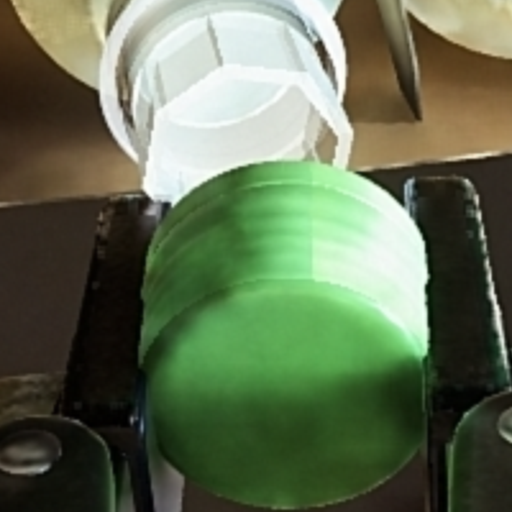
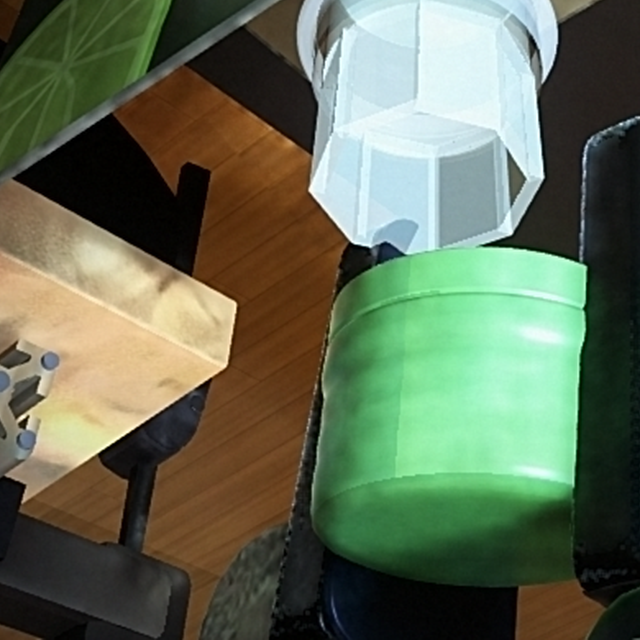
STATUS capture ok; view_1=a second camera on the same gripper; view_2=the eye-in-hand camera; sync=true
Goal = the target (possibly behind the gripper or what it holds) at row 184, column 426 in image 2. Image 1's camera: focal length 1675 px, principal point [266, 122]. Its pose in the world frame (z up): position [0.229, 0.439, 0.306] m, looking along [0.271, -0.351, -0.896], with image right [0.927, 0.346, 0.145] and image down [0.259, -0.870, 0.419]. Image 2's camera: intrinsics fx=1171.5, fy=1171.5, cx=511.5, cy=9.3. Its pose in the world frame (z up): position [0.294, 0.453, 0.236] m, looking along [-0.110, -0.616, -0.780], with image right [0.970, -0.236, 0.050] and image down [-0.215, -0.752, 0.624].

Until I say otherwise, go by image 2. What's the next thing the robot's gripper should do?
Swing the gripped object's tail end 4° right and 10° closer to the camera, pivoting on its leading end. Move the gripped object 5 mm left and 4 mm closer to the camera. Then slide it straight on.
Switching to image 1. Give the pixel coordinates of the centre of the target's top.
[248, 159]
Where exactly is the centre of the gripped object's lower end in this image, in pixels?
[287, 278]
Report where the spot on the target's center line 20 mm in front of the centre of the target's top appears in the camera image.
[280, 262]
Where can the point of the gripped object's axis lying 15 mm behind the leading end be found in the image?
[286, 385]
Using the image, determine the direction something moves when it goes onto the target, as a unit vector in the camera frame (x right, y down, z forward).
[-0.15, -0.42, 0.90]
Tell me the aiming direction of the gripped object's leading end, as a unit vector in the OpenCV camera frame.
[0.02, -0.52, 0.86]
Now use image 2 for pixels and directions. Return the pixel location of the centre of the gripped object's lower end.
[488, 324]
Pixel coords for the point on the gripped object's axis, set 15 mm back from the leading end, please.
[480, 510]
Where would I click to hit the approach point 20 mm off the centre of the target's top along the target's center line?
[424, 379]
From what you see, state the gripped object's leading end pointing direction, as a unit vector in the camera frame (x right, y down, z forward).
[0.02, -0.75, 0.66]
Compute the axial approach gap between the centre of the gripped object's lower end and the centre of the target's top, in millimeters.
12 mm
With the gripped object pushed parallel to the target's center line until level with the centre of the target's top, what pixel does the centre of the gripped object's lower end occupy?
[483, 212]
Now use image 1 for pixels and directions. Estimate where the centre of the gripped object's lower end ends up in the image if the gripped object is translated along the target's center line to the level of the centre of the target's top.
[267, 215]
